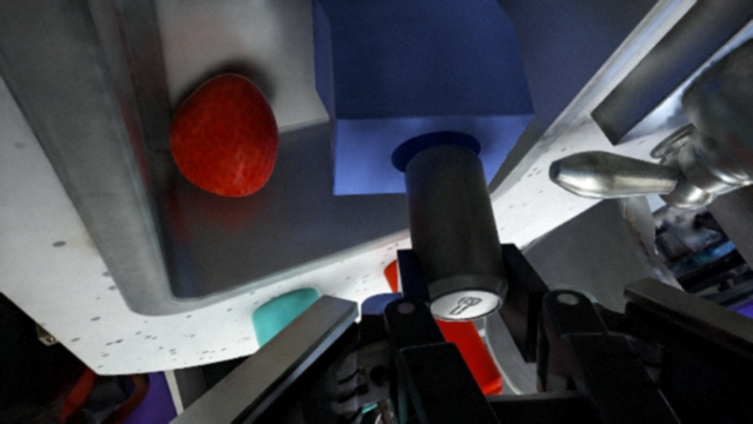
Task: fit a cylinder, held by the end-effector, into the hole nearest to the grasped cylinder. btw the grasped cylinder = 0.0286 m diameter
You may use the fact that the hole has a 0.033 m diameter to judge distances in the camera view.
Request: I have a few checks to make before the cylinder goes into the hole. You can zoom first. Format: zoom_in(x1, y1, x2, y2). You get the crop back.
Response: zoom_in(300, 50, 560, 310)
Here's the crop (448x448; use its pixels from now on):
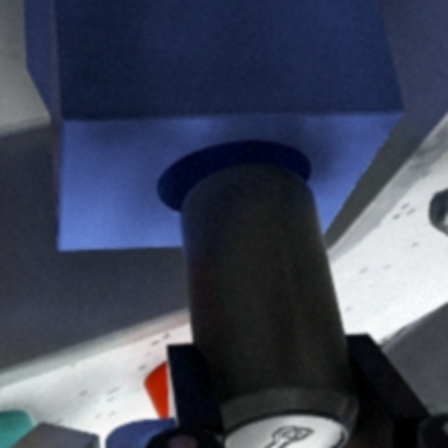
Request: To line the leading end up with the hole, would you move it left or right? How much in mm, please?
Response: Left, 2 mm
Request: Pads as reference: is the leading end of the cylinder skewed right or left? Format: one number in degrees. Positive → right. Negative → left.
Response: -0.3
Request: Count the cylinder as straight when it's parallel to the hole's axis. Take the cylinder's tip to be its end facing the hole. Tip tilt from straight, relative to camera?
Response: 12.0° away from the camera.
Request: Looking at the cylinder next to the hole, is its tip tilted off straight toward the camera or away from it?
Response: Its tip is tilted off away from the camera.
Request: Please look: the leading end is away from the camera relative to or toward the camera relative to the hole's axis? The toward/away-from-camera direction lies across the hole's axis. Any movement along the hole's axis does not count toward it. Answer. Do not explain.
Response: Away
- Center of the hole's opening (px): (233, 182)
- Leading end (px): (245, 205)
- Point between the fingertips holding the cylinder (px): (267, 375)
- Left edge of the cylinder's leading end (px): (181, 216)
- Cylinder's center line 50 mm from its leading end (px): (280, 420)
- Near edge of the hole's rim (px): (227, 142)
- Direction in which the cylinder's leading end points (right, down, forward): [-0.05, -0.82, 0.57]
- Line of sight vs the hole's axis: 61.7°
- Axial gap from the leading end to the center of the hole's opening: 5 mm
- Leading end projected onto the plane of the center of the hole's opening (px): (242, 184)
